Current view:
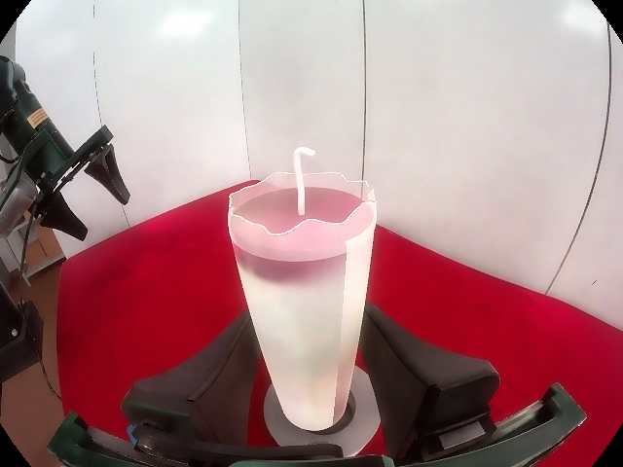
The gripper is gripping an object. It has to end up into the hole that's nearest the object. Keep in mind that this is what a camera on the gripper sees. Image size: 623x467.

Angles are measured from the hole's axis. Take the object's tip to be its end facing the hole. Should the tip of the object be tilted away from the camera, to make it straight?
Yes

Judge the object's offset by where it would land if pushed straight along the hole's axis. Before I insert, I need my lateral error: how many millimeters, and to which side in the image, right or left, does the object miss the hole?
7 mm, left

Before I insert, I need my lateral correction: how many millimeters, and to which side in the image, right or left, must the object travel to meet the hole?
7 mm, right

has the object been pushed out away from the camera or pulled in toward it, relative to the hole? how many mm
pushed out away from the camera, 2 mm
